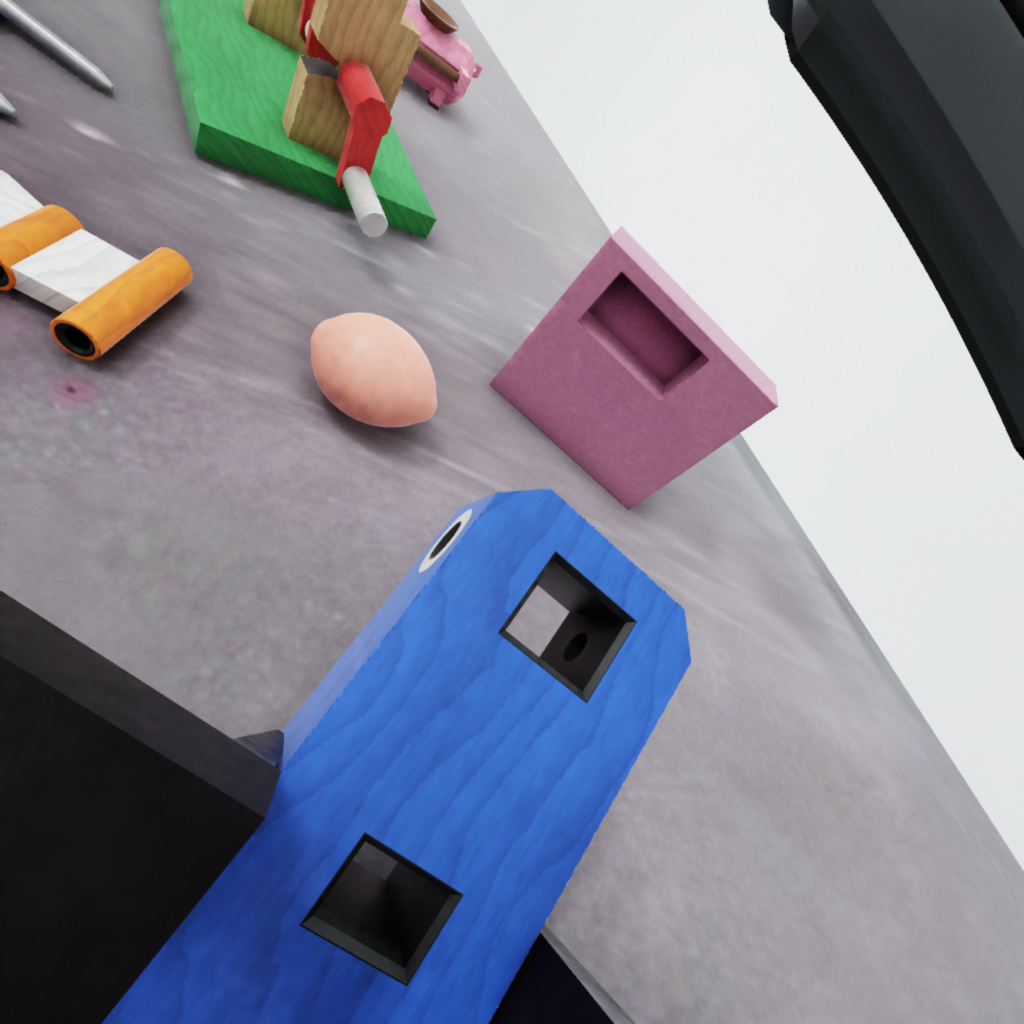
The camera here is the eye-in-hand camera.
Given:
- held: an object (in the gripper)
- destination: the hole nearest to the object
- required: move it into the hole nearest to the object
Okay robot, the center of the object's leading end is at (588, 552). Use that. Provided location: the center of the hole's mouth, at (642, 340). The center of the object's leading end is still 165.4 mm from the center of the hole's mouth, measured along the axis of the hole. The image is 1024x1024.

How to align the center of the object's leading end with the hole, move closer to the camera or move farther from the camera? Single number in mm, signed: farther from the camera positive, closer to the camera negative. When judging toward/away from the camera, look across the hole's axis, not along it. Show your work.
Leading end at (588, 552), hole at (642, 340)
Gap along the axis ≈ 165.4 mm
Pushed straight in, it lands at (666, 327)
Its miss has a component of 20.3 px closer to the camera
Scale that way ≈ 2.15 px/mm
Offset = 20.3 / 2.15 = 9.4 mm
Final answer: +9.4
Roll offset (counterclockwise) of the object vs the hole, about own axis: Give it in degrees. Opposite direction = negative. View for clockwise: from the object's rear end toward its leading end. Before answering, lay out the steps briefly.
Across its leading end, its midline runs from (520, 492) to (651, 607)
Matched to the hole, that would run from (518, 492) to (653, 608)
So it's rolled about 3° clockwise
Final answer: -3
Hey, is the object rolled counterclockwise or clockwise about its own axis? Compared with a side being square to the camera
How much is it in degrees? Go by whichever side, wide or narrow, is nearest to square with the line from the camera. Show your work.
Across its leading end, its midline runs from (520, 492) to (651, 607)
Square to the camera, that would run from (512, 501) to (668, 606)
So it's rolled about 23° clockwise
Final answer: Clockwise, 23 deg
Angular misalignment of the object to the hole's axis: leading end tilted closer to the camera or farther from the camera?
Closer
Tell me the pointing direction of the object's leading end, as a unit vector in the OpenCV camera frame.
[0.58, -0.76, 0.29]
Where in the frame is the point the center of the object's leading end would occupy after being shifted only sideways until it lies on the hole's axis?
(543, 565)
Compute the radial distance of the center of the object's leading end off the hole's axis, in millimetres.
12.8 mm
